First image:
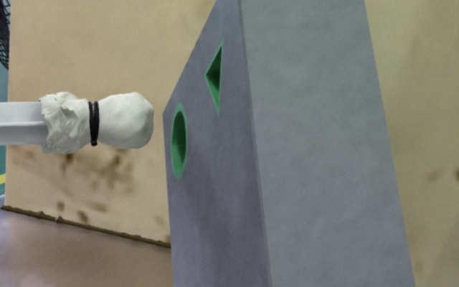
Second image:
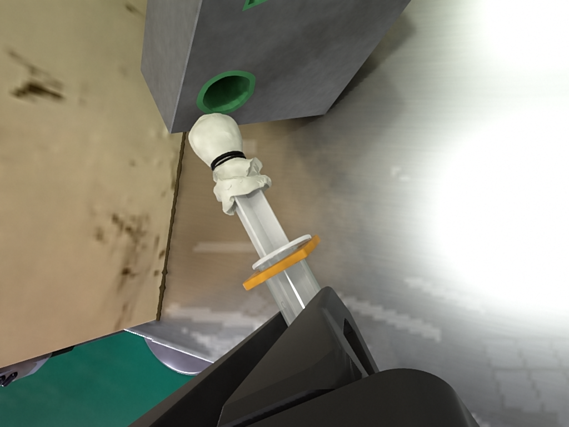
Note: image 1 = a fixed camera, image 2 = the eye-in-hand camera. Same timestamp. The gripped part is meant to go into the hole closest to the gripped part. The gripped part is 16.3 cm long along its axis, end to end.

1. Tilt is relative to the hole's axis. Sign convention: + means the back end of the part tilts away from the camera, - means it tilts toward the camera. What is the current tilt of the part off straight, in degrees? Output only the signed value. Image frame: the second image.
+3

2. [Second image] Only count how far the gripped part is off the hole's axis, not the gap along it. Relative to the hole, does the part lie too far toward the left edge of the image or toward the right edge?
It lies too far toward the left edge.

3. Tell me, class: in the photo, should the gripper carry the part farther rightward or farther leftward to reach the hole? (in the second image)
It should carry it farther rightward.

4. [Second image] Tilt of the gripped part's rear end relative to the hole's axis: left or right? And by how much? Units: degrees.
right, 1°

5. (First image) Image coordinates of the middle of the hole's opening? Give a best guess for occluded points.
[178, 142]

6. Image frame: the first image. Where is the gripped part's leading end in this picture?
[153, 121]

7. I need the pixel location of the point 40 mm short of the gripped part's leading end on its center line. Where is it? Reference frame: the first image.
[30, 124]

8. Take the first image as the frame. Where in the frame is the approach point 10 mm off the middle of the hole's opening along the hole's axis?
[148, 141]

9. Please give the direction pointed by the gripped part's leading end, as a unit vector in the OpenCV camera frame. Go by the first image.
[0.96, -0.03, 0.28]

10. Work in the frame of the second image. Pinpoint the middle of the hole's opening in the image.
[227, 94]

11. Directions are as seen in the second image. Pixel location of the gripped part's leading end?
[207, 120]

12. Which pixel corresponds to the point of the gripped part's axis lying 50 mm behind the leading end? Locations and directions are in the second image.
[265, 231]

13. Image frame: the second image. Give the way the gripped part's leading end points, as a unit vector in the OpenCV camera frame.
[-0.47, -0.86, 0.19]

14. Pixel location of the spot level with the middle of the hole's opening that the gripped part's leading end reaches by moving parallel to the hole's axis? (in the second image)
[200, 107]

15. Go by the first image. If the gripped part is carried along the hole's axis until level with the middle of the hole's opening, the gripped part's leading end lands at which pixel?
[172, 122]

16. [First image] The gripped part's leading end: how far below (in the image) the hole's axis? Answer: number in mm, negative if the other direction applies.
-7

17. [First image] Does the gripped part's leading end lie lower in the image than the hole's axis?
no
